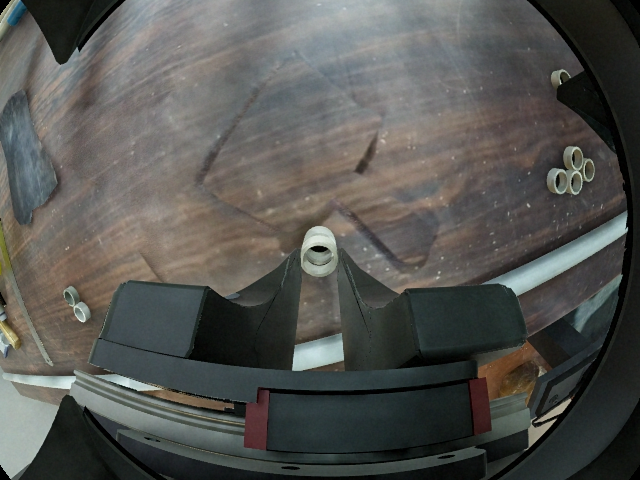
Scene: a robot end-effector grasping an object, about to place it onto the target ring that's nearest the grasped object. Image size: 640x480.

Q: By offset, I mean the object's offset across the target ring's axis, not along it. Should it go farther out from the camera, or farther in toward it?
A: Farther out from the camera, 1.6 mm.
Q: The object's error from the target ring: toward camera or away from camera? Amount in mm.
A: Toward camera, 1.6 mm.
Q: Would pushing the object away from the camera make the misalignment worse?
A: No
